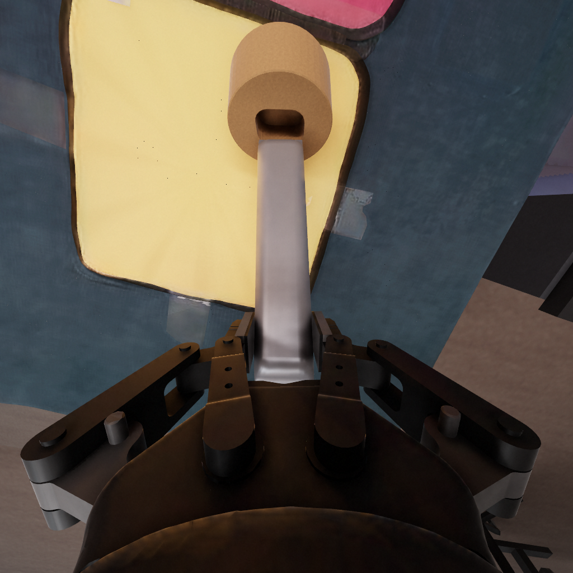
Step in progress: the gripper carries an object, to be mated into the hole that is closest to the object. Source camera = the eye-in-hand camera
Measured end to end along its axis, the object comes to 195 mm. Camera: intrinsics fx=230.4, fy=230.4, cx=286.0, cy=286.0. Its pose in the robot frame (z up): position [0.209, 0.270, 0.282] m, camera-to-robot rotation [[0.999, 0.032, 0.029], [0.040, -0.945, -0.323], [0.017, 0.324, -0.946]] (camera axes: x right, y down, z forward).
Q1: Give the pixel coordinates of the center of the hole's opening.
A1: (280, 128)
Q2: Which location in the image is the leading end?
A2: (280, 139)
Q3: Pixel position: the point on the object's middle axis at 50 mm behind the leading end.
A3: (281, 190)
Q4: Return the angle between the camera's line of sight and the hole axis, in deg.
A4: 43°
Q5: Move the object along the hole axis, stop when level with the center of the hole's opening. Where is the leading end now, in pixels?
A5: (280, 139)
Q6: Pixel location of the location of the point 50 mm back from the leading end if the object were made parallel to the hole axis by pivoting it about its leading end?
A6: (280, 192)
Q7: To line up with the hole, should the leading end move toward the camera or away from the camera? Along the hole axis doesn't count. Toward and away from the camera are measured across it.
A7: Toward
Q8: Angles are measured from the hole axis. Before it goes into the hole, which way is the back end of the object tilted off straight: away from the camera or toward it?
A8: The back end is tilted 3° toward the camera.
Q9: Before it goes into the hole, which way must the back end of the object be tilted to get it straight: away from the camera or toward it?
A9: The back end must be tilted 3° away from the camera.
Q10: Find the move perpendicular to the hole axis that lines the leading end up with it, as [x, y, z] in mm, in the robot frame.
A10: [-0.4, 5.3, 8.7]
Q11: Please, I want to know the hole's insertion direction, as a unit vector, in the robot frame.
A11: [-0.03, 0.85, -0.52]
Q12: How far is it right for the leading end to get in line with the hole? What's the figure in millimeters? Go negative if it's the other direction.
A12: -0.3
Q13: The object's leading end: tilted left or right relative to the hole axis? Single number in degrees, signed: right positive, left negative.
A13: -1
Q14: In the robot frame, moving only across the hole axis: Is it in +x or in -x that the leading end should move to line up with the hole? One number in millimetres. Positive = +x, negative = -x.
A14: -0.4
